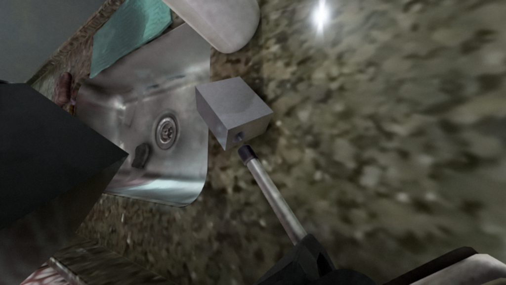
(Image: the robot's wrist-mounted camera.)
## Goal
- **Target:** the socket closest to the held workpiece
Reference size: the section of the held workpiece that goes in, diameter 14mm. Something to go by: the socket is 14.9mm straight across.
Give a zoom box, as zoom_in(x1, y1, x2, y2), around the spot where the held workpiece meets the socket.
zoom_in(190, 110, 290, 210)
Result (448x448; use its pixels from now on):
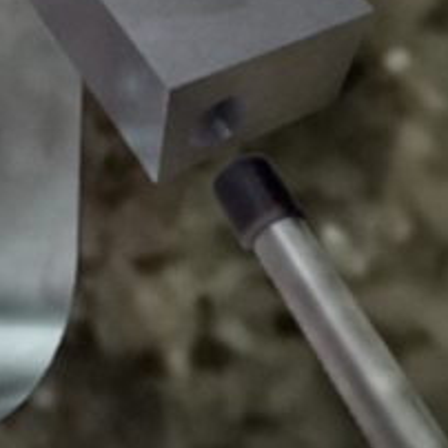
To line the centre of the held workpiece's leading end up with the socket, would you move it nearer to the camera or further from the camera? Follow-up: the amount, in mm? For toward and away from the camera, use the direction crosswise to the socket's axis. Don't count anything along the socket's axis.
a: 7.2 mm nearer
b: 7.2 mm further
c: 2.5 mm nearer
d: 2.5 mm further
a
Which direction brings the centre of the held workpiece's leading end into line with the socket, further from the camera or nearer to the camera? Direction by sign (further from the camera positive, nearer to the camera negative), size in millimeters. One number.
-7.2
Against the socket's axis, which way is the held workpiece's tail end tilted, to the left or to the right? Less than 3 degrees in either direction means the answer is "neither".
Left
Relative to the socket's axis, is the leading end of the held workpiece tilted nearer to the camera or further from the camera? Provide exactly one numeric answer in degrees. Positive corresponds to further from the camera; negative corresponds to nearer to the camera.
11
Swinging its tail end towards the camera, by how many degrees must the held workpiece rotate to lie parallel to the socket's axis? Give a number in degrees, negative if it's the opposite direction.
-11
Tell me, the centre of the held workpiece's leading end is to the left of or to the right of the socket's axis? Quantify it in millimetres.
Left, 3.4 mm
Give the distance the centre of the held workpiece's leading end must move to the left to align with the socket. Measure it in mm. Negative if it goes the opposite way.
-3.4
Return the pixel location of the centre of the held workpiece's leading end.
(240, 174)
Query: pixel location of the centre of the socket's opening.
(220, 121)
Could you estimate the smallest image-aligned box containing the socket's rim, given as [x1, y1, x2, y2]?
[189, 95, 250, 146]
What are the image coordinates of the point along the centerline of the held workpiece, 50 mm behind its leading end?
(365, 380)
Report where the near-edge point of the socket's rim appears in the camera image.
(210, 107)
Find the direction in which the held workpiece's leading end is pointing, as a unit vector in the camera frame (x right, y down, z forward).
[-0.46, -0.69, 0.55]
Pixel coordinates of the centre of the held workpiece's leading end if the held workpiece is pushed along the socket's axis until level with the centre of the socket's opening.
(217, 143)
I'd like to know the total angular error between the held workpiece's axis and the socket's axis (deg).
12 degrees
